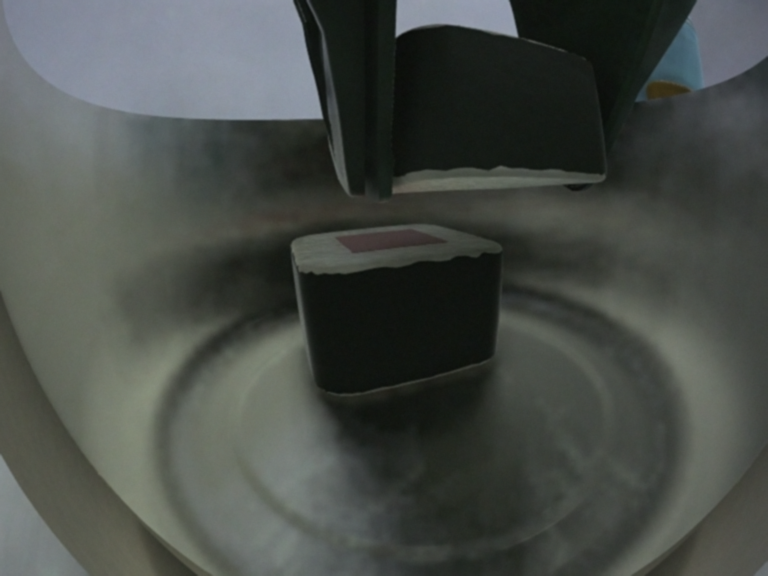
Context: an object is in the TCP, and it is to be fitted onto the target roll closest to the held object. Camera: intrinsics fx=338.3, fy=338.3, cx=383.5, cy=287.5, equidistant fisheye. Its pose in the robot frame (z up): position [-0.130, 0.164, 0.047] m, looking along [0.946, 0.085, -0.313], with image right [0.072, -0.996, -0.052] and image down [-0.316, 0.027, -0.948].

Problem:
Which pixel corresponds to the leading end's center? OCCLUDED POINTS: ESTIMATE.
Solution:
[480, 185]
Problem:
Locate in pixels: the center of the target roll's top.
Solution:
[384, 238]
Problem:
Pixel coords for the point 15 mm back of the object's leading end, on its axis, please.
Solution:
[473, 113]
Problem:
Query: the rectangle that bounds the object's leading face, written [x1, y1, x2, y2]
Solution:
[360, 177, 624, 196]
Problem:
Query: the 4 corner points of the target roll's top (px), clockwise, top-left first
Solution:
[287, 236], [428, 221], [520, 246], [297, 274]
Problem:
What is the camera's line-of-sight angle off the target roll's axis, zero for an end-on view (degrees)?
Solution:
80
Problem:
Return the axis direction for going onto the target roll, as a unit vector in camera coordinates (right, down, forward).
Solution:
[0.05, 0.95, 0.31]
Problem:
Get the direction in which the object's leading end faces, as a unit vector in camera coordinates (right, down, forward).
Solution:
[0.09, 0.97, 0.23]
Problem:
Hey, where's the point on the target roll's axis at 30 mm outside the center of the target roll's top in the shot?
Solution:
[377, 106]
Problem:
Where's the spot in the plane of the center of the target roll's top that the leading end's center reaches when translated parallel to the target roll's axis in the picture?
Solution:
[480, 242]
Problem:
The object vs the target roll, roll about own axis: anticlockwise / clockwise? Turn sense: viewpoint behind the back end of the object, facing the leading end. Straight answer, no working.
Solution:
Clockwise
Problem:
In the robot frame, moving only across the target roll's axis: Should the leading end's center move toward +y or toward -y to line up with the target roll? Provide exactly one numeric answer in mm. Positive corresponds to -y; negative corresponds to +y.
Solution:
-20
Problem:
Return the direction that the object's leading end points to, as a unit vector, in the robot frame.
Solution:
[-0.08, -0.04, -1.00]
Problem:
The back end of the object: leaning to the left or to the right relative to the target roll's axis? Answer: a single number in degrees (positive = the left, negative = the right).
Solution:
3
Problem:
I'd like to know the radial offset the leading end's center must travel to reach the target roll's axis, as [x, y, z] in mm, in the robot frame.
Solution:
[6.9, 20.3, 0.0]
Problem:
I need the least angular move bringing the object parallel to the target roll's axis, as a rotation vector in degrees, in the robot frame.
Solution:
[2, -5, 0]
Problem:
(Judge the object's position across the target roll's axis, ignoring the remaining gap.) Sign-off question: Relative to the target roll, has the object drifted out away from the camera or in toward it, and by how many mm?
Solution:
In toward the camera, 6 mm
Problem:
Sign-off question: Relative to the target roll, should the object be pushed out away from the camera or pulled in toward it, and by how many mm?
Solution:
Out away from the camera, 6 mm
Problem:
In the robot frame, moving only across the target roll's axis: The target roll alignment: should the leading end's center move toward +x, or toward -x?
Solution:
+x
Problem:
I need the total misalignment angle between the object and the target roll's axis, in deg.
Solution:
5
